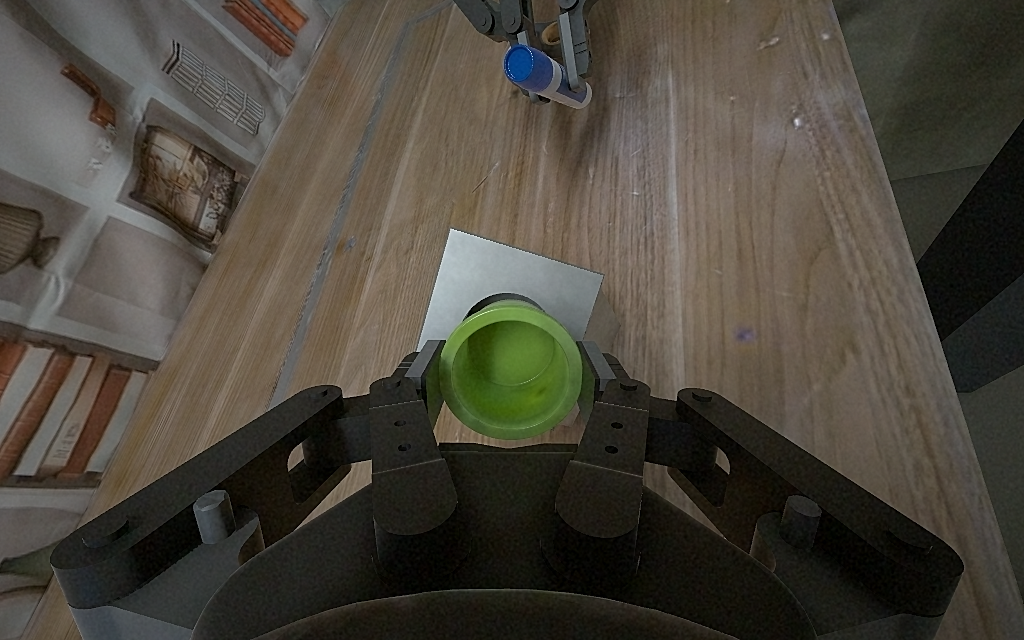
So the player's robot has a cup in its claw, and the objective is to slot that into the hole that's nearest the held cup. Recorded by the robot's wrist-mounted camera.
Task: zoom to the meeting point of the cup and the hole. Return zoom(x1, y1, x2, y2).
zoom(420, 250, 610, 440)
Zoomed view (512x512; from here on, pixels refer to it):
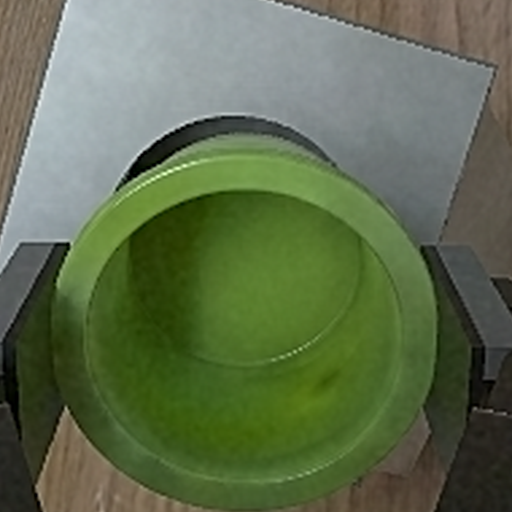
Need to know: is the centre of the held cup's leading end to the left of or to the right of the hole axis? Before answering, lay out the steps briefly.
Leading end at x=245, y=252, hole at x=234, y=245
Gap along the axis ≈ 6.2 mm
Pushed straight in, it lands at x=244, y=245
Its miss has a component of 10.5 px to the right
Scale that way ≈ 5.93 px/mm
Offset = 10.5 / 5.93 = 1.8 mm
=> right
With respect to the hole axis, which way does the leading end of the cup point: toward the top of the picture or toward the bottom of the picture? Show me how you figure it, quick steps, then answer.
Leading end at x=245, y=252
30 mm back along its center line: x=244, y=328
If it were straight, that would be at x=249, y=293
The difference has a component of 35.5 px toward the bottom of the picture
At about 7.22 px/mm, that's 35.5 / 7.22 = 4.9 mm
Its back end leans asin(4.9 / 30) = 9° that way, so its leading end points toward the top of the picture
=> up
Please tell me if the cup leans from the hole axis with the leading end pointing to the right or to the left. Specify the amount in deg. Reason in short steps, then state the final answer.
Leading end at x=245, y=252
30 mm back along its center line: x=244, y=328
If it were straight, that would be at x=249, y=293
The difference has a component of 5.1 px to the left
At about 7.38 px/mm, that's 5.1 / 7.38 = 0.7 mm
Its back end leans asin(0.7 / 30) = 1° that way, so its leading end points to the right
=> right, 1°
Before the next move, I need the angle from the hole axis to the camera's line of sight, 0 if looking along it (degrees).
10°
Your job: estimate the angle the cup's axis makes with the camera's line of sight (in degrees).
20°
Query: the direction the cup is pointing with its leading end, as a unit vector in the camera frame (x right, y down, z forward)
[0.00, -0.28, 0.96]
